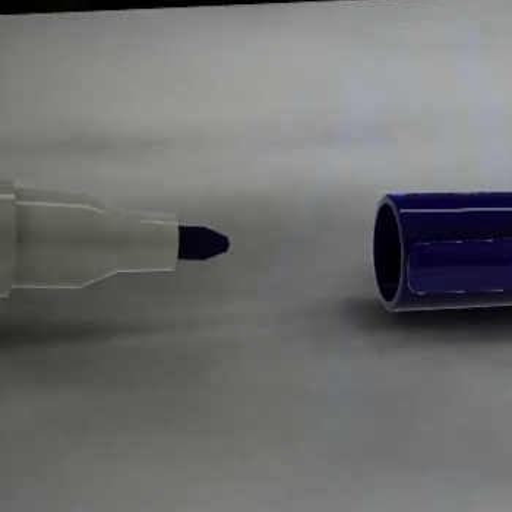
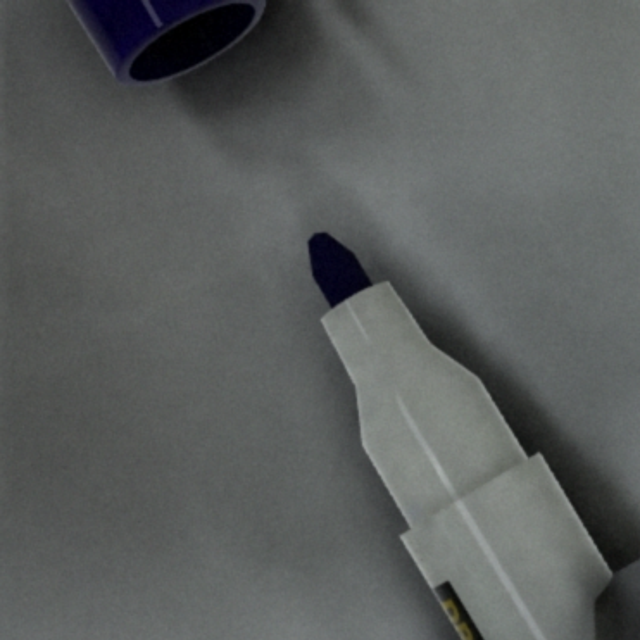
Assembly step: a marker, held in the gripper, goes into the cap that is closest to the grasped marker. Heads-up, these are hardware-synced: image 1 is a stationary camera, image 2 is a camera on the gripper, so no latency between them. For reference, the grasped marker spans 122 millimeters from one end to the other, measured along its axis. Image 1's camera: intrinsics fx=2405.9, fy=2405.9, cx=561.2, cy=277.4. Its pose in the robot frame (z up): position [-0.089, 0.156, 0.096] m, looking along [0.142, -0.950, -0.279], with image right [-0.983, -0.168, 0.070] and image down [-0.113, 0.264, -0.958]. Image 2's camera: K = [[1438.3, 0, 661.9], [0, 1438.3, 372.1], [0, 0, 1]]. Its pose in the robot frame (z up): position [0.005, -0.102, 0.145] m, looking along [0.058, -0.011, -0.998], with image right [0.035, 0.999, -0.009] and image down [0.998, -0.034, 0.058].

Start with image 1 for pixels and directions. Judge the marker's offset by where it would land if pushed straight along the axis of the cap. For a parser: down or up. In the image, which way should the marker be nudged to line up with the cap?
down

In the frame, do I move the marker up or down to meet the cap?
down

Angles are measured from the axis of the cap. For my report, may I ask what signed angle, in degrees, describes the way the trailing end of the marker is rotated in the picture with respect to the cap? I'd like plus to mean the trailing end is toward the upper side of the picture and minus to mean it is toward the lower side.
+4°

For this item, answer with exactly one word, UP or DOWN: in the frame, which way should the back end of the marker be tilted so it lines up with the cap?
DOWN

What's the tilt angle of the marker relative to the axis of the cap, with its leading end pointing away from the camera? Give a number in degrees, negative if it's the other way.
0

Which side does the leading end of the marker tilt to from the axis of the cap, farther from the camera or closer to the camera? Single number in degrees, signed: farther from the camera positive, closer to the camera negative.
0

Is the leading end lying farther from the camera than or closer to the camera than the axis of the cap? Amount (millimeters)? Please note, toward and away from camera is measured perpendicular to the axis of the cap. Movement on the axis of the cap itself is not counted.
1.0 mm closer
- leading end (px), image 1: (230,244)
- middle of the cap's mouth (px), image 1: (387,252)
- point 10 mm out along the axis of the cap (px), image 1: (314,255)
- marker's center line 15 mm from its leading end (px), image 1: (115,240)
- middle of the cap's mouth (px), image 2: (193,42)
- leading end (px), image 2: (314,233)
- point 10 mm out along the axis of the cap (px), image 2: (250,133)
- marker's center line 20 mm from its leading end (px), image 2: (423,415)
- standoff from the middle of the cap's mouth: 21.5 mm
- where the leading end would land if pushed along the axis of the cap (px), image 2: (190,36)
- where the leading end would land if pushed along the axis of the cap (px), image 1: (388,239)

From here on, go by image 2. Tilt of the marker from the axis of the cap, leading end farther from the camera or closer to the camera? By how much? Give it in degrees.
3 deg farther
